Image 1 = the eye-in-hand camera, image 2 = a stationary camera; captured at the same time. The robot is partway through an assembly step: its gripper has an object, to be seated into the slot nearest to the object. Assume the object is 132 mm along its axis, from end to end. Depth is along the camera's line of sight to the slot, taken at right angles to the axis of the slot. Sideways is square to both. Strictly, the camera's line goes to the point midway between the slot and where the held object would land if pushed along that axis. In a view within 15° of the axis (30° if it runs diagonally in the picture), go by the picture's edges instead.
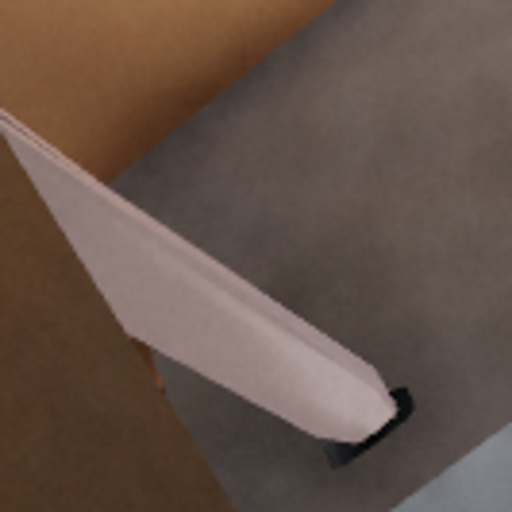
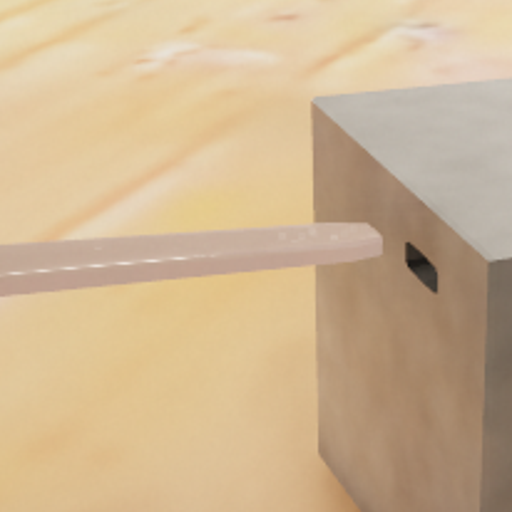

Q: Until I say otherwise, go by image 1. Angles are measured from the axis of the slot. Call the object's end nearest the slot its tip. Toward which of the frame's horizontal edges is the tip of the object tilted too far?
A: Toward the top edge
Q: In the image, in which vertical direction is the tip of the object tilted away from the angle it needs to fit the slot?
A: Up
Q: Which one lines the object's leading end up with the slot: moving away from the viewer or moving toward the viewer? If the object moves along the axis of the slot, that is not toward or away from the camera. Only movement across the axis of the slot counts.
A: Away
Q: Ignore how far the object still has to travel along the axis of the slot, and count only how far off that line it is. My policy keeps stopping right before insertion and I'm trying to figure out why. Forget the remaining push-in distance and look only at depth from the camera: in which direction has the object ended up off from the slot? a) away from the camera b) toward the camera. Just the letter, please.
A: b
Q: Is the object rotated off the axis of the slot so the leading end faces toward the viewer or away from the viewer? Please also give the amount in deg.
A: Away, 4.5°
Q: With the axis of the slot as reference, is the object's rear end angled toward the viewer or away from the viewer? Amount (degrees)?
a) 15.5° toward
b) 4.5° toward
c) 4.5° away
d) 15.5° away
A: b
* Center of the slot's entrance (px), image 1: (369, 427)
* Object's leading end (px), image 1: (371, 418)
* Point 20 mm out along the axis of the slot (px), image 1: (183, 283)
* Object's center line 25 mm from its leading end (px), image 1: (125, 267)
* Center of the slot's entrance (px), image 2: (421, 267)
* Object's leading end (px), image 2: (373, 239)
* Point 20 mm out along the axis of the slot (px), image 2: (180, 309)
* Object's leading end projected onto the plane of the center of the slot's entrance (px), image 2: (414, 232)
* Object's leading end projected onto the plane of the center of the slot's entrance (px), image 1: (402, 443)
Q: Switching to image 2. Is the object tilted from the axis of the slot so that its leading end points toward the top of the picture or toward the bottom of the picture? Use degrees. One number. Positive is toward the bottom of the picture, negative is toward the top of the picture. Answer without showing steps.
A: +4.0
